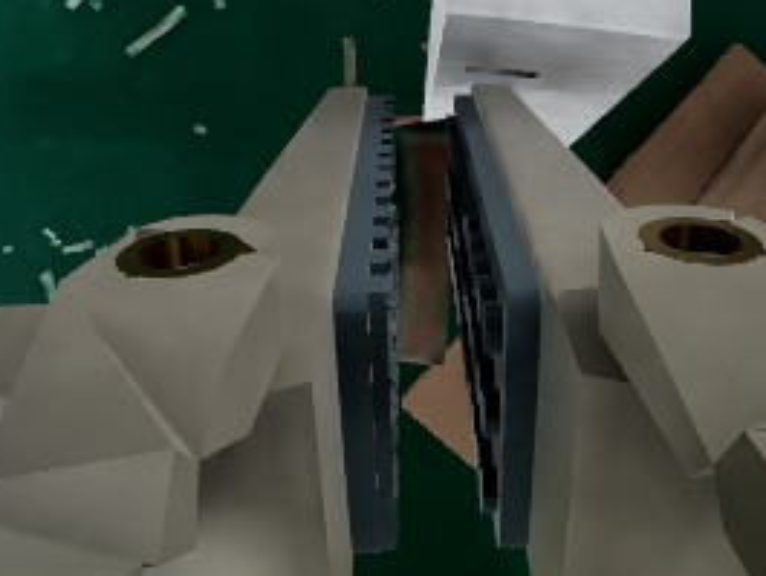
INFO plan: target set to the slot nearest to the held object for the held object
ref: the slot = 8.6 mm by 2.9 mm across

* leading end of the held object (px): [432, 116]
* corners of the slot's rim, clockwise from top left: [467, 65], [540, 72], [536, 78], [465, 72]
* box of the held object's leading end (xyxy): [398, 113, 466, 119]
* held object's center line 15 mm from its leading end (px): [422, 240]
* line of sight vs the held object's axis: 78.3°
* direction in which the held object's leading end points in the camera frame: [0.08, -1.00, -0.04]
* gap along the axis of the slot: 5.6 mm
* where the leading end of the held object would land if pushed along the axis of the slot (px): [435, 72]
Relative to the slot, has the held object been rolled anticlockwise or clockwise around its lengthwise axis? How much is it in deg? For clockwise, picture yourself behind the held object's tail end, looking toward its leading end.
15.6° anticlockwise
